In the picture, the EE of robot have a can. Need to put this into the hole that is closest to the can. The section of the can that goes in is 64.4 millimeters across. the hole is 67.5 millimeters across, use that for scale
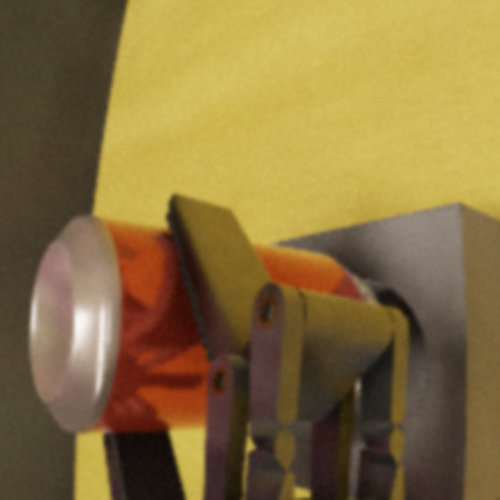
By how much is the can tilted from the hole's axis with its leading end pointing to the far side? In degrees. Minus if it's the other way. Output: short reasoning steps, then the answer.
If it were straight, the can would be seen about 41° from end-on
It's seen about 44° from end-on
Its back end leans 44 - 41 = 3° to the far side, so its leading end points to the near side
Answer: -3

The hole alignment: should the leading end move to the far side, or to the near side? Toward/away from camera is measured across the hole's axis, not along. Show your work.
Leading end at (334, 336), hole at (354, 363)
Gap along the axis ≈ 3.9 mm
Pushed straight in, it lands at (340, 336)
Its miss has a component of 14.7 px to the far side
Scale that way ≈ 1.91 px/mm
Offset = 14.7 / 1.91 = 7.7 mm
Answer: near side

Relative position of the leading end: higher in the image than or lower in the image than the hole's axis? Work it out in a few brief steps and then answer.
Leading end at (334, 336), hole at (354, 363)
Gap along the axis ≈ 3.9 mm
Pushed straight in, it lands at (340, 336)
Its miss has a component of 26.5 px toward the top of the picture
Scale that way ≈ 2.46 px/mm
Offset = 26.5 / 2.46 = 10.8 mm
Answer: higher

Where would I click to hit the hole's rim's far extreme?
(294, 361)

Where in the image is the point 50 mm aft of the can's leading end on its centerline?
(232, 333)

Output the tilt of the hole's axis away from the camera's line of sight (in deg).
39°

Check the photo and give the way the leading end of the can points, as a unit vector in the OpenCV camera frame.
[0.79, 0.14, 0.60]

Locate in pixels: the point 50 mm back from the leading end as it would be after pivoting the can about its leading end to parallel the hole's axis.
(237, 331)

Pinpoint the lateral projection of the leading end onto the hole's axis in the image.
(348, 363)
